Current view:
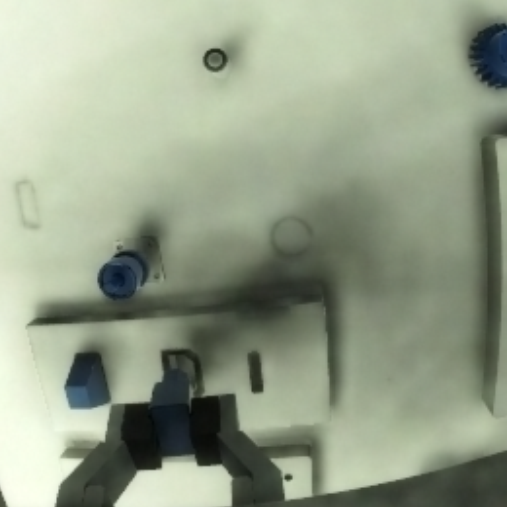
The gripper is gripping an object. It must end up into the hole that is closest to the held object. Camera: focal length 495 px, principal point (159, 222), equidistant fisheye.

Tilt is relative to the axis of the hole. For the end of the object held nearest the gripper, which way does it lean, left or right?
right

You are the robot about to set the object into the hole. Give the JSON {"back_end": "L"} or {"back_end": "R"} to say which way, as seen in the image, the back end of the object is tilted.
{"back_end": "R"}

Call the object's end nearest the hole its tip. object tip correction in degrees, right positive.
9
